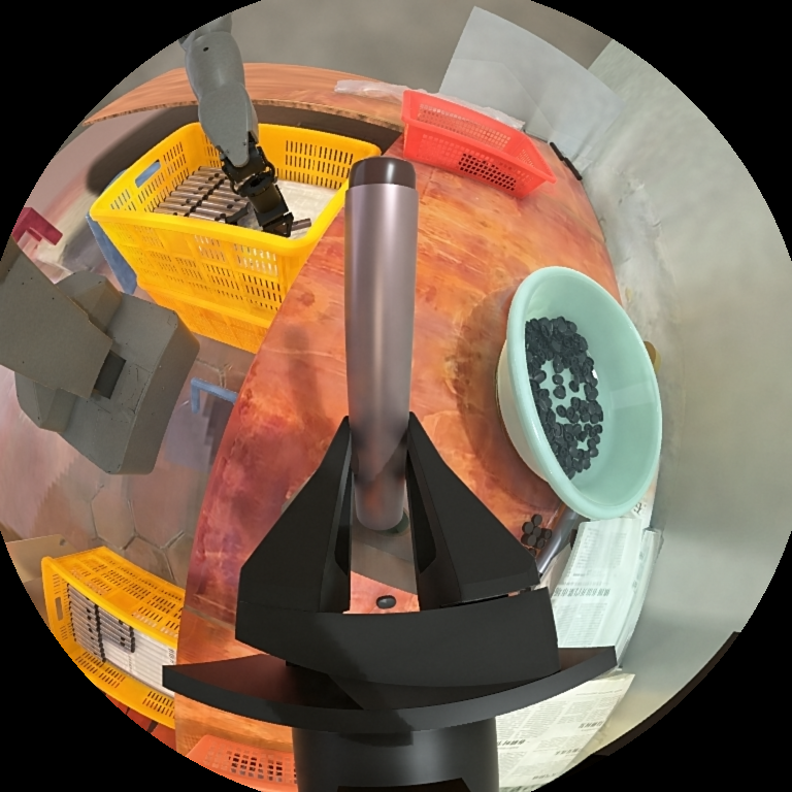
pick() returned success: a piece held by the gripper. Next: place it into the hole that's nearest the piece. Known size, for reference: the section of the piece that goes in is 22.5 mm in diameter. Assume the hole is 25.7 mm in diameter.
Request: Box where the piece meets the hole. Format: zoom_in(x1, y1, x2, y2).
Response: zoom_in(280, 360, 550, 630)
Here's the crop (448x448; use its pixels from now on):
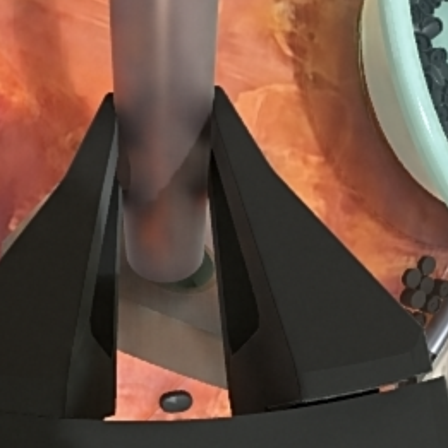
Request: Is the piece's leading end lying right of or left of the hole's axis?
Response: left
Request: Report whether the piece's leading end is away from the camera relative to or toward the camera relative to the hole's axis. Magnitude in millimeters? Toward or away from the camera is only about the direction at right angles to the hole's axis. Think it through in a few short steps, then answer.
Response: Leading end at [165, 252], hole at [174, 258]
Gap along the axis ≈ 6.1 mm
Pushed straight in, it lands at [159, 266]
Its miss has a component of 13.7 px toward the camera
Scale that way ≈ 2.05 px/mm
Offset = 13.7 / 2.05 = 6.7 mm
Answer: toward, 6.7 mm
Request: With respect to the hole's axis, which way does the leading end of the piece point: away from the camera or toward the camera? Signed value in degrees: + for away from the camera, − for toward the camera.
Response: 13
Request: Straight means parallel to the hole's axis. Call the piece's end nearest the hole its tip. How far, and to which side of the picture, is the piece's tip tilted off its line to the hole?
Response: 15° to the right
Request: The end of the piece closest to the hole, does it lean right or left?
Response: It leans right.
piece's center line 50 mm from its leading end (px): [163, 111]
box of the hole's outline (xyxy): [135, 231, 213, 288]
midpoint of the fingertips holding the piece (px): [163, 105]
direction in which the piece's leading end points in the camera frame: [-0.03, 0.89, 0.45]
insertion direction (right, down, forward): [-0.33, 0.90, 0.28]
